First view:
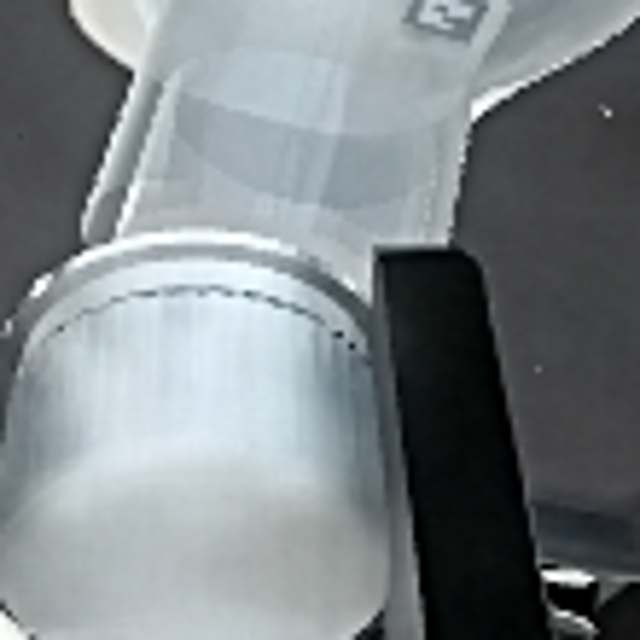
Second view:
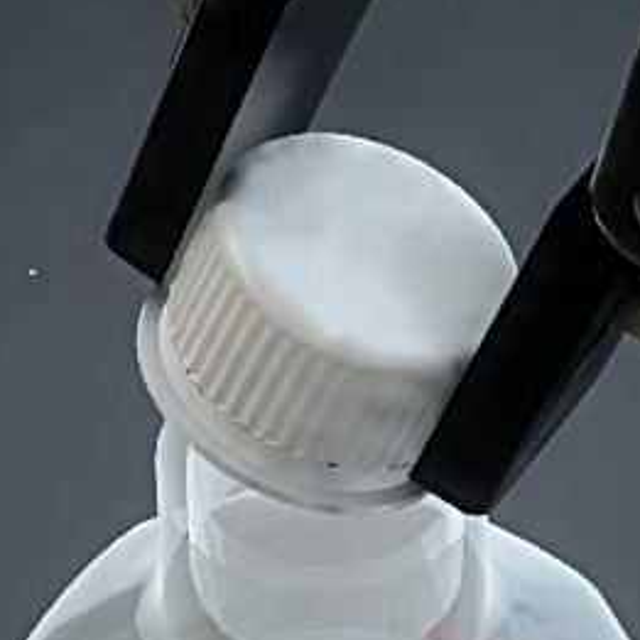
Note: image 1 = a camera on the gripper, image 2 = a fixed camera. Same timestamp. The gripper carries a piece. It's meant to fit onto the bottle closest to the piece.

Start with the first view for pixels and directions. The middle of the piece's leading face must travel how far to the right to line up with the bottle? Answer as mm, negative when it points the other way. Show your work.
Leading end at [197, 362], bottle at [257, 288]
Gap along the axis ≈ 6.5 mm
Pushed straight on, it lands at [220, 279]
Its miss has a component of 38.4 px to the left
Scale that way ≈ 13.75 px/mm
Offset = 38.4 / 13.75 = 2.8 mm
Final answer: 2.8
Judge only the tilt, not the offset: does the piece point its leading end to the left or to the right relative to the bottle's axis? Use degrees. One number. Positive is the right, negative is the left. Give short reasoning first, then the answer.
Leading end at [197, 362]
10 mm back along its center line: [195, 487]
If it were straight, that would be at [158, 503]
The difference has a component of 31.8 px to the right
At about 15.37 px/mm, that's 31.8 / 15.37 = 2.1 mm
Its rear end leans asin(2.1 / 10) = 12° that way, so its leading end points to the left
Final answer: -12
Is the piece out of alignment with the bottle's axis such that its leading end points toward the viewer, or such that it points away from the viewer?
Away
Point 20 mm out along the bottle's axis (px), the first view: [185, 569]
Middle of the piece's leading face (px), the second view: [298, 387]
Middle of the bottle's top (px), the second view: [326, 455]
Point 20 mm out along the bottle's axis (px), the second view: [327, 292]
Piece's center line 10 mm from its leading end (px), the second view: [344, 301]
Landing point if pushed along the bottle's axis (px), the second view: [298, 439]
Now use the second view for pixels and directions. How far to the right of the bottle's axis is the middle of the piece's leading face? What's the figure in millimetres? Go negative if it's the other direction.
-2.2
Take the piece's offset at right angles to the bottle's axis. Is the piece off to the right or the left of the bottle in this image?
The left
